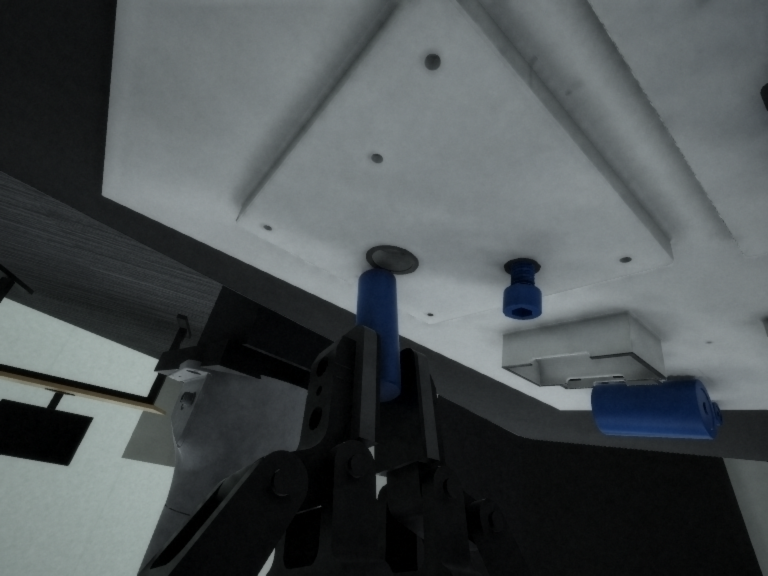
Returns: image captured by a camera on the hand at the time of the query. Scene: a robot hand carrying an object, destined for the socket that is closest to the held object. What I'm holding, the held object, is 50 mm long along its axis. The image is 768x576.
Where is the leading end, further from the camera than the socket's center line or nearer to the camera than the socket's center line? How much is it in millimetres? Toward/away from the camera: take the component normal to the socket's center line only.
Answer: further, 9.8 mm
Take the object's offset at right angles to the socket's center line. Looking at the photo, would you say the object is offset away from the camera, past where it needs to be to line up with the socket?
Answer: Yes
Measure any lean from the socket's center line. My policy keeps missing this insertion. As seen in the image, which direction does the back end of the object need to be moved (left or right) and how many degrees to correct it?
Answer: Left, 10 degrees
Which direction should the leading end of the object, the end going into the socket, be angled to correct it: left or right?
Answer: right
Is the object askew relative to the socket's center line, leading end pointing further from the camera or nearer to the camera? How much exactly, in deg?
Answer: further, 17°
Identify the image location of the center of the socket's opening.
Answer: [392, 261]
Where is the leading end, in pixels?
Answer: [377, 281]
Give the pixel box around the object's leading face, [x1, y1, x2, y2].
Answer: [358, 267, 396, 293]
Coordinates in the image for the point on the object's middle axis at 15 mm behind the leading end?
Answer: [377, 308]
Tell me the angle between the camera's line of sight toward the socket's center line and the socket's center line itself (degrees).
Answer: 59°
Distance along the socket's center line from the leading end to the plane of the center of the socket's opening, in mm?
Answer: 5.2 mm
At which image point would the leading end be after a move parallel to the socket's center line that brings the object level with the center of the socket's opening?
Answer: [379, 270]
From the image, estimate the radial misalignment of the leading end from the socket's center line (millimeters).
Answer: 10.7 mm
